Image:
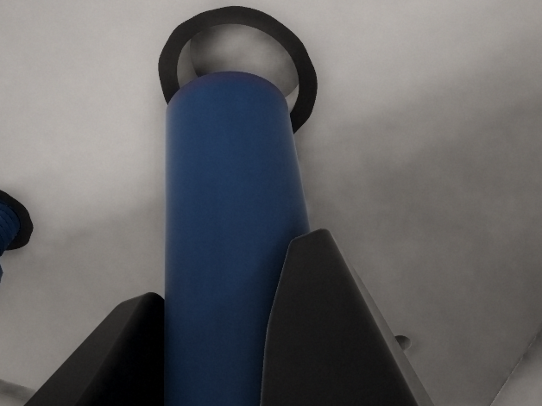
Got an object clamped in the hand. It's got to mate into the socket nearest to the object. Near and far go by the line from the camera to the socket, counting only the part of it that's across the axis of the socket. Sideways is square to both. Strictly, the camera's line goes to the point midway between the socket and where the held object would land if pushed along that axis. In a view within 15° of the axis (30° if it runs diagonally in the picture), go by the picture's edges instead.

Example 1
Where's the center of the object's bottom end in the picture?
(227, 115)
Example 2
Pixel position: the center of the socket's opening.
(236, 81)
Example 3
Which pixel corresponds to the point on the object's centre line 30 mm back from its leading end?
(247, 323)
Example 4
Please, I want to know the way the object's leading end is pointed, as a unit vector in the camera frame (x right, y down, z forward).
[-0.12, -0.66, 0.74]
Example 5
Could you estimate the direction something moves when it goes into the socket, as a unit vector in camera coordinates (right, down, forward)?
[0.15, -0.47, 0.87]
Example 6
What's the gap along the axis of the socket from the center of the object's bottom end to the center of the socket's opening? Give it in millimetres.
5.9 mm
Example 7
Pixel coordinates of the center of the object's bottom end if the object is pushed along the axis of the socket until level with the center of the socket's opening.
(235, 93)
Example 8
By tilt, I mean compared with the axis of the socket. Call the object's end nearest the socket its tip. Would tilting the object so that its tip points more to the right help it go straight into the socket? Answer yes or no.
yes
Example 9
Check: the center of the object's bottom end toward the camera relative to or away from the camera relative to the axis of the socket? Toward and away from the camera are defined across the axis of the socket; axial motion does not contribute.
away
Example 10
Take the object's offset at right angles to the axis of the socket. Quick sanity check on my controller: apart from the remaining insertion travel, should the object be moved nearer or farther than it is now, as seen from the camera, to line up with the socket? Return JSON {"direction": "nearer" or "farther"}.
{"direction": "nearer"}
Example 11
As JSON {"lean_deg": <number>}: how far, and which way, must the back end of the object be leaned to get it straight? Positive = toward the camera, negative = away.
{"lean_deg": 7.6}
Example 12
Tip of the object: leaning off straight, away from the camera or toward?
Toward
